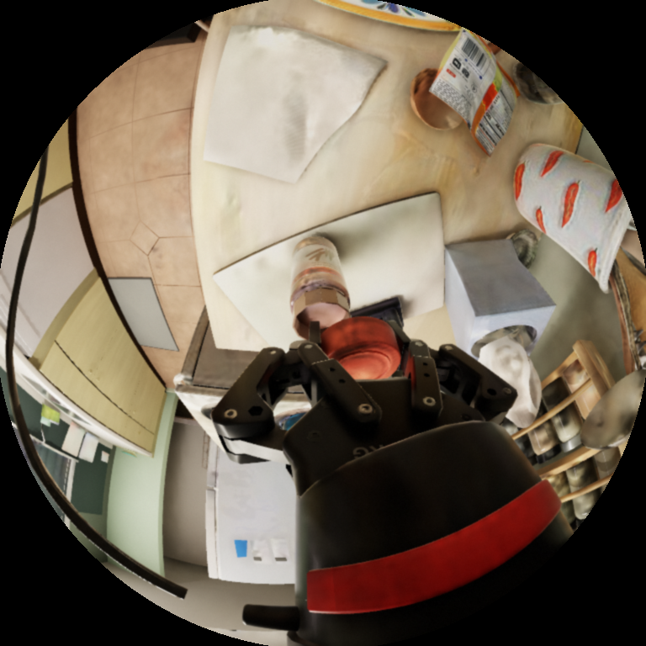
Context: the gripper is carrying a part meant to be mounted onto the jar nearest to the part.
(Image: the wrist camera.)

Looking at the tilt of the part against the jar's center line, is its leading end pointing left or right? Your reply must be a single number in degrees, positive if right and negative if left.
2
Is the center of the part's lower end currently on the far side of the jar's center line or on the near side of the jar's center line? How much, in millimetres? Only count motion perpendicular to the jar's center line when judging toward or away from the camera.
Near side, 5.8 mm
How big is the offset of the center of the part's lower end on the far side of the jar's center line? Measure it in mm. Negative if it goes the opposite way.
-5.8
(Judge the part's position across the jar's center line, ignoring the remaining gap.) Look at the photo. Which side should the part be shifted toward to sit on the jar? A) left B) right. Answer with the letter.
A
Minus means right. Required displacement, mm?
22.2 mm
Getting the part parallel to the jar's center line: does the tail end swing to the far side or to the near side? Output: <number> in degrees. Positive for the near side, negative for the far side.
-2
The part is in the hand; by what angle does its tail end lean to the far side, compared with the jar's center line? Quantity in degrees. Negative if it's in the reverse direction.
-2
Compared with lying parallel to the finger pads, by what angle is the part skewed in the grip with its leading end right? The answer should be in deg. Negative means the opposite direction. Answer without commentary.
-1
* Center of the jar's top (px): (322, 324)
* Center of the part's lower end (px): (356, 345)
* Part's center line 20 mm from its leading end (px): (360, 369)
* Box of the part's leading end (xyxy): [316, 316, 394, 367]
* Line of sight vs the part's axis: 52°
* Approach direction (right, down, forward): [-0.09, -0.72, 0.69]
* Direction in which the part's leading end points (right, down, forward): [-0.05, -0.70, 0.71]
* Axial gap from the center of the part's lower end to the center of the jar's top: 30.8 mm
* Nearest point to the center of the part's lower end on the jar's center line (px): (326, 355)
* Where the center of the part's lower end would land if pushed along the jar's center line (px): (349, 314)
